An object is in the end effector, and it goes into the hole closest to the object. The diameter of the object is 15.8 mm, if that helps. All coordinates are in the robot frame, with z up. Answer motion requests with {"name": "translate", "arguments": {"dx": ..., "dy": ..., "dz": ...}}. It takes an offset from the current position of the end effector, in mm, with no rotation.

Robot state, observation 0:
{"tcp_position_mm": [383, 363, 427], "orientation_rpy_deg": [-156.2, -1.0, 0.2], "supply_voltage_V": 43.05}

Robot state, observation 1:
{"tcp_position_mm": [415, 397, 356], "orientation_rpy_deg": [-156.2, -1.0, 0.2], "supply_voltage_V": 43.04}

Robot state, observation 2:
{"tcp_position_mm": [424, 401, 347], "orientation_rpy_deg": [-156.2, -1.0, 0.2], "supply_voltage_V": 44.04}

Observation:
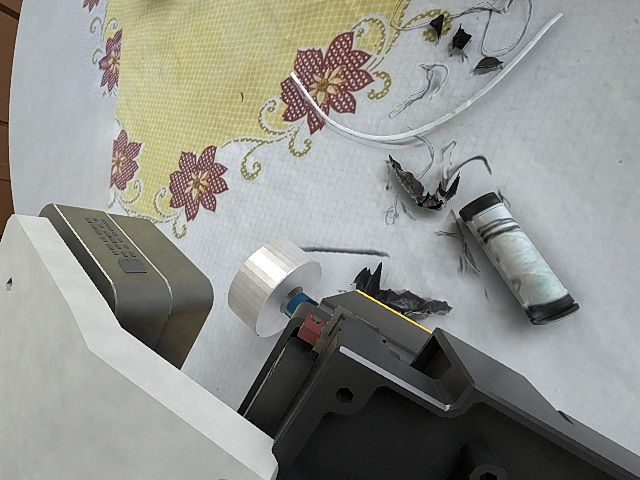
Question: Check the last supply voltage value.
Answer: 44.04 V
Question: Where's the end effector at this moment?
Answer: [424, 401, 347]
